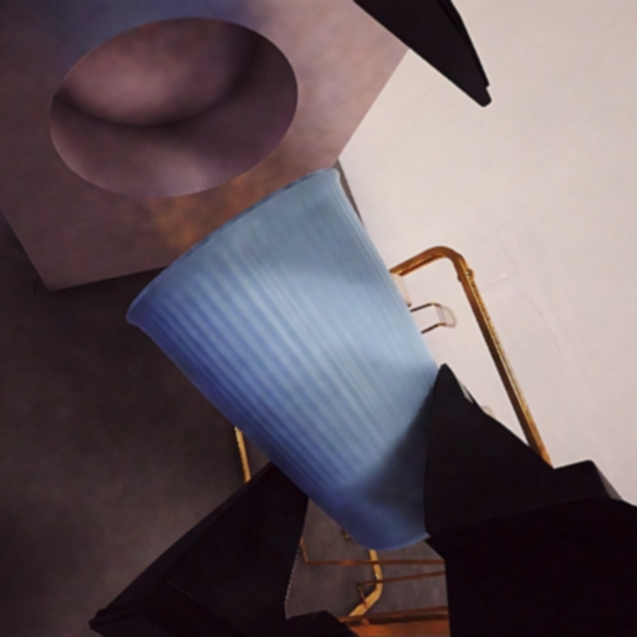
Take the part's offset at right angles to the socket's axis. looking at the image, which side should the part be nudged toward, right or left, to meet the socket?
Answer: left

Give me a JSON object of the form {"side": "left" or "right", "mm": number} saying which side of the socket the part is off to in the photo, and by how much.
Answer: {"side": "right", "mm": 1}

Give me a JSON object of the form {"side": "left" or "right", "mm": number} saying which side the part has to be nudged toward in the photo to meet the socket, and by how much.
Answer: {"side": "left", "mm": 1}

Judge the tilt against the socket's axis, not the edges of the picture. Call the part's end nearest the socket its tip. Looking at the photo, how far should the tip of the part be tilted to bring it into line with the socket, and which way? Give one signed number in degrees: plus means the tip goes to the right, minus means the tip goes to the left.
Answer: 15°

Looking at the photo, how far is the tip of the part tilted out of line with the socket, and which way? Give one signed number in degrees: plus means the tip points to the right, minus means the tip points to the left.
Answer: -15°

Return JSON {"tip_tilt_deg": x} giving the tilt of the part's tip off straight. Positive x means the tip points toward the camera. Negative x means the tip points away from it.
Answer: {"tip_tilt_deg": 13}

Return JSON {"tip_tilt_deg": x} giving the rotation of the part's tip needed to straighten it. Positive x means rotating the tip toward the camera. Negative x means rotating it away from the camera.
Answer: {"tip_tilt_deg": -13}
